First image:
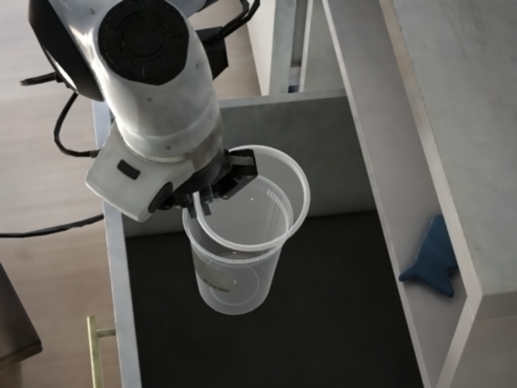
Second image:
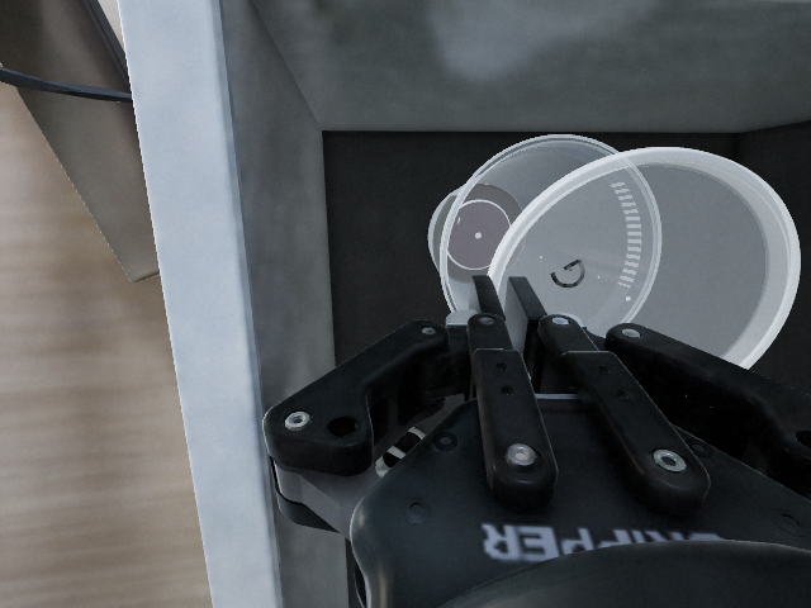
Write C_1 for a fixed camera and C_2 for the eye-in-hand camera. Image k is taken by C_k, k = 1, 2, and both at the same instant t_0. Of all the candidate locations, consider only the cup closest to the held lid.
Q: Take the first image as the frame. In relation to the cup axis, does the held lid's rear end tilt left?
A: yes
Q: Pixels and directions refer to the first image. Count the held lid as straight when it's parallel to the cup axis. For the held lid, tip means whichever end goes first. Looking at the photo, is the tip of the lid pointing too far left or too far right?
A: It's pointing too far right.
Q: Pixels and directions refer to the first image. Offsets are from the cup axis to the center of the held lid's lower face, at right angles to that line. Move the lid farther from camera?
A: Yes
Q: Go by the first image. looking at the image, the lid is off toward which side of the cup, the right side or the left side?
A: the right side
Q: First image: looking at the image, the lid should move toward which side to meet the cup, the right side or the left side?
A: the left side
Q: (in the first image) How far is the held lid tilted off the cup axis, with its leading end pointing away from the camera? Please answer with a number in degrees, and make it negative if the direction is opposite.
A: 11
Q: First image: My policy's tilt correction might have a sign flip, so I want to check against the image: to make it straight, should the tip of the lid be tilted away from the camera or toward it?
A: The tip should be tilted toward the camera.
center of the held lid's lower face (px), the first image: (252, 199)
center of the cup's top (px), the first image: (237, 215)
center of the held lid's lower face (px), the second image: (627, 297)
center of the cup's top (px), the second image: (553, 257)
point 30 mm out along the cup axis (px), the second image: (585, 266)
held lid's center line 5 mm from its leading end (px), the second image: (633, 302)
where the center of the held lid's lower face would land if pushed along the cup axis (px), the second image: (574, 278)
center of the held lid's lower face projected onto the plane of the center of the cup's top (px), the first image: (250, 222)
